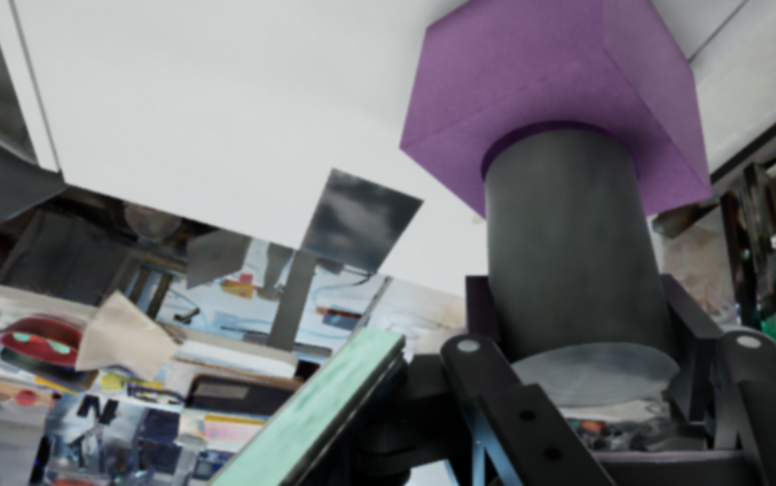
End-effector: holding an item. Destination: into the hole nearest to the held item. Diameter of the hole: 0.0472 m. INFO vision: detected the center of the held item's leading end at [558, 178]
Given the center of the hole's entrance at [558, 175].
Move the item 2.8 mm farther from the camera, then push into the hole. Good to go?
No. Swing the item's rear end 7° left, pivoting on its leading end. Then make that move, and slide it straight in.

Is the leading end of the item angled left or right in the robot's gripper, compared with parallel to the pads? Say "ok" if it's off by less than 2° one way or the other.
ok

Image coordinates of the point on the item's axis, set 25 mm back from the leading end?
[568, 248]

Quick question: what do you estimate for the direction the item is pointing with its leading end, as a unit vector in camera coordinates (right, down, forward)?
[-0.01, -0.81, 0.58]

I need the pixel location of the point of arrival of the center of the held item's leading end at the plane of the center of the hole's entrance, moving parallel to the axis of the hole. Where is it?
[558, 169]

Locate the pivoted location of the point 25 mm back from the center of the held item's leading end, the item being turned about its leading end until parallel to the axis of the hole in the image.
[556, 248]
